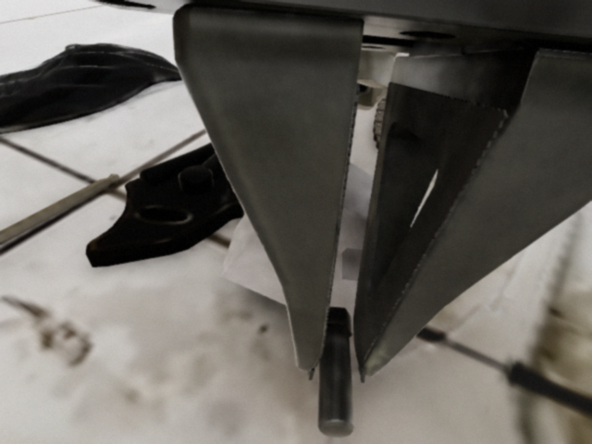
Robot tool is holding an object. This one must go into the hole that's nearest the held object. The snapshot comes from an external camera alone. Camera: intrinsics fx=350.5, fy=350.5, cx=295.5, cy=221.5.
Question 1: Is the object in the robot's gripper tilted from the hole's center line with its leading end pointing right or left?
left
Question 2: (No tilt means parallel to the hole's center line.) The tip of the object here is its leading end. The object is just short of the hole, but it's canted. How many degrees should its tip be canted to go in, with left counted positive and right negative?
-2°
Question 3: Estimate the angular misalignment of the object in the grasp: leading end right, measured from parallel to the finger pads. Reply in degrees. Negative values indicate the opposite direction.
1
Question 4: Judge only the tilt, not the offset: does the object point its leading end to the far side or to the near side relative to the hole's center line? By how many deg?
far side, 4 degrees
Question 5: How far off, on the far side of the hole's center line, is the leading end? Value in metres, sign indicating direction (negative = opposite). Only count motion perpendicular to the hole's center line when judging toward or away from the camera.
0.003
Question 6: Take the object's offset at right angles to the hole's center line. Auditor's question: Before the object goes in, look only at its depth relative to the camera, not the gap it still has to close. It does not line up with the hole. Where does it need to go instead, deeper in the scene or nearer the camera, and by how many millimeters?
Nearer the camera, 3 mm
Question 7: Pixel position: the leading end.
[333, 315]
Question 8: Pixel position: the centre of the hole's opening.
[358, 265]
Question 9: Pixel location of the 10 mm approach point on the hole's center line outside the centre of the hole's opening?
[359, 290]
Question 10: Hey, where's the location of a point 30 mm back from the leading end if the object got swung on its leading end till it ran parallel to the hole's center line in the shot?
[331, 427]
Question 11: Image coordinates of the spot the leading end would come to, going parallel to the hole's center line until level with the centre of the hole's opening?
[334, 272]
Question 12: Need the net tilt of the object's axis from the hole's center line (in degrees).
4 degrees
